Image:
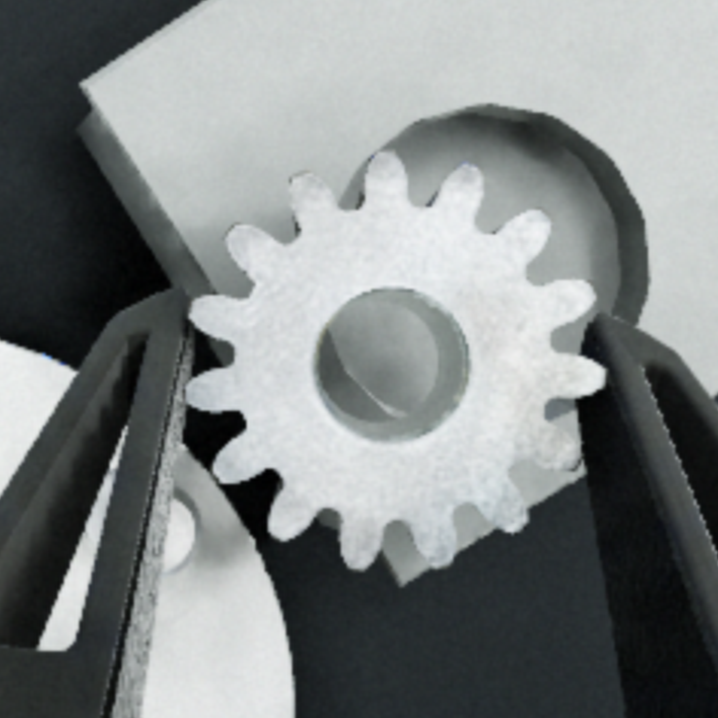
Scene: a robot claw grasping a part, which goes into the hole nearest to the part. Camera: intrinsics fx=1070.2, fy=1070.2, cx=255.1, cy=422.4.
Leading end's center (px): (377, 362)
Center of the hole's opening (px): (485, 276)
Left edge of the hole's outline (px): (318, 276)
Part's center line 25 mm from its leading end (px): (391, 364)
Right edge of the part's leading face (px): (551, 361)
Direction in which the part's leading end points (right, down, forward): [0.06, -0.07, 1.00]
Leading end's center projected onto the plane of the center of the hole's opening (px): (360, 347)
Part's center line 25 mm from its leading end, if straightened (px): (411, 391)
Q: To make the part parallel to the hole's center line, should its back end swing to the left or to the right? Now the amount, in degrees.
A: Right, 5°
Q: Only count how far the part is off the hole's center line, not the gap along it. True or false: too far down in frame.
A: True
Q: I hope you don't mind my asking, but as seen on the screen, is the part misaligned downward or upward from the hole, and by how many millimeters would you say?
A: Downward, 9.7 mm
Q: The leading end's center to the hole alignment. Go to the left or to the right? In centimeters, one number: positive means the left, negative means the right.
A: -1.69
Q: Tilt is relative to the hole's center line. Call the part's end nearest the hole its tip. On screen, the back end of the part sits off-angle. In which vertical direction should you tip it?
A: Down
